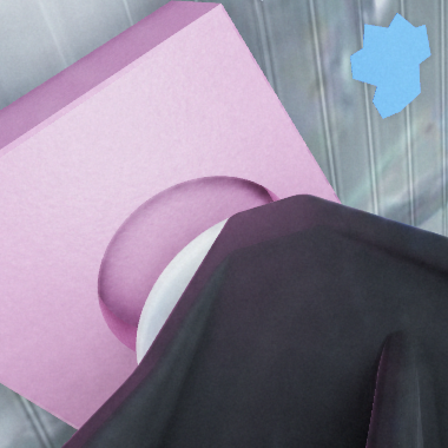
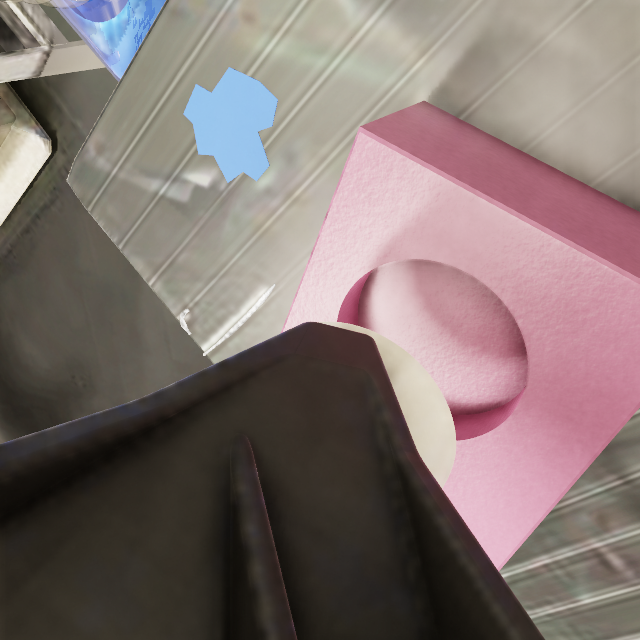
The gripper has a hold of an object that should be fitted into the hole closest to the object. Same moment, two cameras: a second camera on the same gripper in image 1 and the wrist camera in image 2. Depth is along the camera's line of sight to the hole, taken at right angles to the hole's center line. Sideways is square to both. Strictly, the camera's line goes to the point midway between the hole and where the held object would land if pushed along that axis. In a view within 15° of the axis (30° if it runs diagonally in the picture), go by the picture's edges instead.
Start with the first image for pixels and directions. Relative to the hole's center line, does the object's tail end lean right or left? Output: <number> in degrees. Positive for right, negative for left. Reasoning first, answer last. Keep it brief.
Leading end at (266, 318)
10 mm back along its center line: (292, 353)
If it were straight, that would be at (293, 352)
The difference has a component of 0.9 px left
At about 6.94 px/mm, that's 0.9 / 6.94 = 0.1 mm
Its tail end leans asin(0.1 / 10) = 1° that way, so its leading end points right
So: -1
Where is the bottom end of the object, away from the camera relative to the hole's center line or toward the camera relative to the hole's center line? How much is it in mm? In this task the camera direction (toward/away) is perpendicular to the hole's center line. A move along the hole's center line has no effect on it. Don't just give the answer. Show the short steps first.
The first image: leading end at (266, 318), hole at (210, 273)
The second image: leading end at (350, 420), hole at (425, 354)
Let g be the gap along the axis, d the offset away from the first image's camera, and s the offset to the right in the first image
s ≈ 3.4 mm
In the first image it looks 11.4 mm out along the axis: 0.54 g + 0.84 d - 0.02 s = 11.4
In the second image it looks 18.2 mm out along the axis: 0.56 g - 0.83 d + 0.04 s = 18.2
Solving: g = 26.9 mm, d = -3.6 mm
So: toward, 3.6 mm
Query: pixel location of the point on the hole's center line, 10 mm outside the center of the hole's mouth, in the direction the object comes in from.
(226, 296)
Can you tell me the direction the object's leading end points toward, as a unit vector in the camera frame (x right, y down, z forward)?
[-0.51, -0.33, 0.79]
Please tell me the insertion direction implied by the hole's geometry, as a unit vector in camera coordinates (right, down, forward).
[-0.53, -0.32, 0.79]
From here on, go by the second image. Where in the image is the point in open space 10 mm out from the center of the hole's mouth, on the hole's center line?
(408, 376)
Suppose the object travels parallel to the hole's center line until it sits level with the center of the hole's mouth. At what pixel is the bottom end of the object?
(404, 356)
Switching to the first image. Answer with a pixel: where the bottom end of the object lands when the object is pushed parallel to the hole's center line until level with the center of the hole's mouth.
(215, 251)
